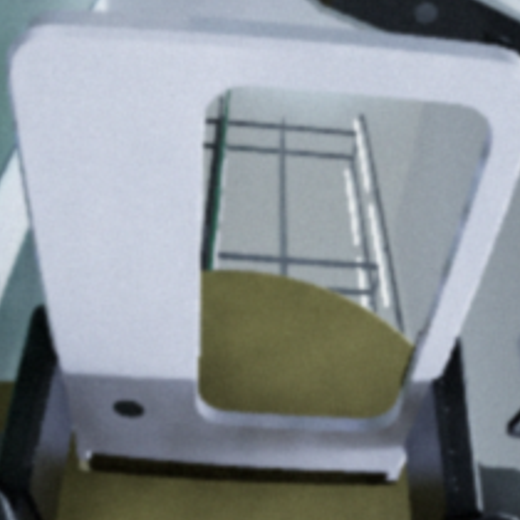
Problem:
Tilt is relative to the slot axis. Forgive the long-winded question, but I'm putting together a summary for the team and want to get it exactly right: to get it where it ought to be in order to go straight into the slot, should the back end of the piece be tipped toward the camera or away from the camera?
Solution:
Toward
